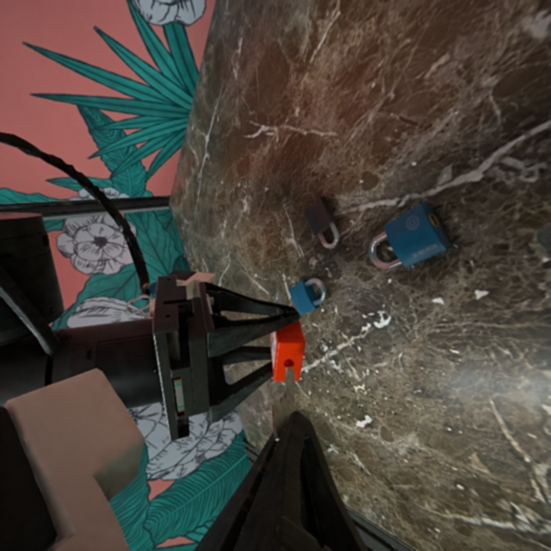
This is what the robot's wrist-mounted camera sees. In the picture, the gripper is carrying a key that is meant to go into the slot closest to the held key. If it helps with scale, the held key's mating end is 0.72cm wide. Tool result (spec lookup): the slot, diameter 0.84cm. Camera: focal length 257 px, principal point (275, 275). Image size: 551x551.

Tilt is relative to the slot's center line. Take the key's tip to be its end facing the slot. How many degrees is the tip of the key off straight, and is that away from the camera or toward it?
7°, away from the camera
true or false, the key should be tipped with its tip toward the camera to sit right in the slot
true
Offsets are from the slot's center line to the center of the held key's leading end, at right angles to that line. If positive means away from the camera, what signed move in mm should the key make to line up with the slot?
+5.6 mm
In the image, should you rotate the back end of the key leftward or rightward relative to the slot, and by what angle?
Rightward, 9°
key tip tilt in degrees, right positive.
9
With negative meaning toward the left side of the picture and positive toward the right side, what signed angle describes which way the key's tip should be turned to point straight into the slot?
-9°
